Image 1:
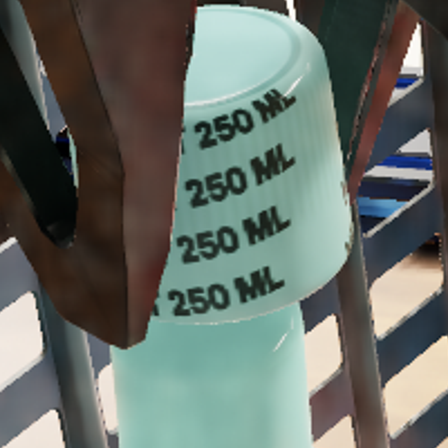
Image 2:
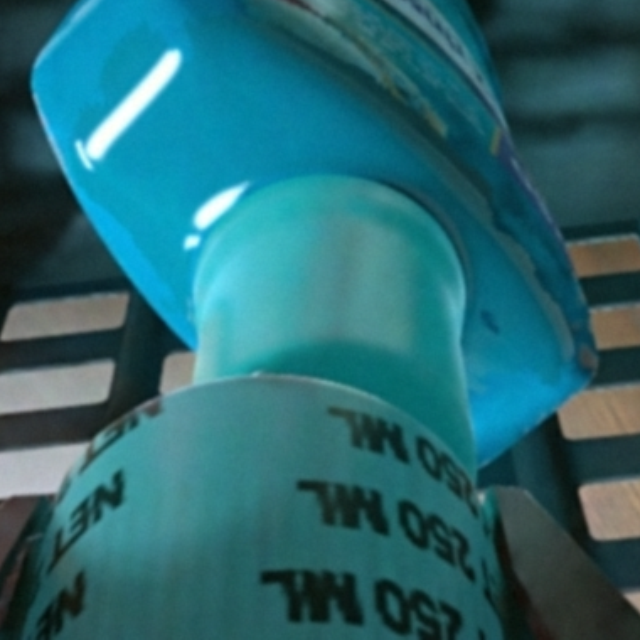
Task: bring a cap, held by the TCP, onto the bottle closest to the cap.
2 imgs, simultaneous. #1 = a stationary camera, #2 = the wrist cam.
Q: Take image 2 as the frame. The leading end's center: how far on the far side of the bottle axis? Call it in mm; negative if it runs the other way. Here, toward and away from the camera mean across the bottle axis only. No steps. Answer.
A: +1

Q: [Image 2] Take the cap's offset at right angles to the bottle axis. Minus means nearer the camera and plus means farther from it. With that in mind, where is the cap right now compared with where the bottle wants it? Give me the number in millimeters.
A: +1 mm

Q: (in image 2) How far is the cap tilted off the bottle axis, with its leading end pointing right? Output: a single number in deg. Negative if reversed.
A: -1.1

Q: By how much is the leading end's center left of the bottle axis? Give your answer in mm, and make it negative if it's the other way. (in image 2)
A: +5

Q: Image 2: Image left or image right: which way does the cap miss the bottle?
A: Image left

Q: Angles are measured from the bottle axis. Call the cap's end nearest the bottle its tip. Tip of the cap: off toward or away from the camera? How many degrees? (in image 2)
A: Toward, 3.7°

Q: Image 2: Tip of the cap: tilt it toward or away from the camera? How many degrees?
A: Away, 3.7°

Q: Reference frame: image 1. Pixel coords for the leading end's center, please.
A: (221, 258)

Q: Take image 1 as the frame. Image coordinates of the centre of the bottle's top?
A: (204, 315)

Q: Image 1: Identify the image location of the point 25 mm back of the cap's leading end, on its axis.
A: (195, 82)

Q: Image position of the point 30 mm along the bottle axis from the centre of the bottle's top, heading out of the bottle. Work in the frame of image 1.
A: (187, 107)

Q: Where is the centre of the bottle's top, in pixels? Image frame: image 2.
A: (329, 479)

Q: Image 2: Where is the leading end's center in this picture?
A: (269, 539)

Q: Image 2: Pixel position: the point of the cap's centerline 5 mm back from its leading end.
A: (267, 589)

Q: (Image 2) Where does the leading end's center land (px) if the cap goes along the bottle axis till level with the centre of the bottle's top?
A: (272, 492)

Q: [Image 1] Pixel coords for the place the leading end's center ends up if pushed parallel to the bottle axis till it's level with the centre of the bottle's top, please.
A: (223, 295)
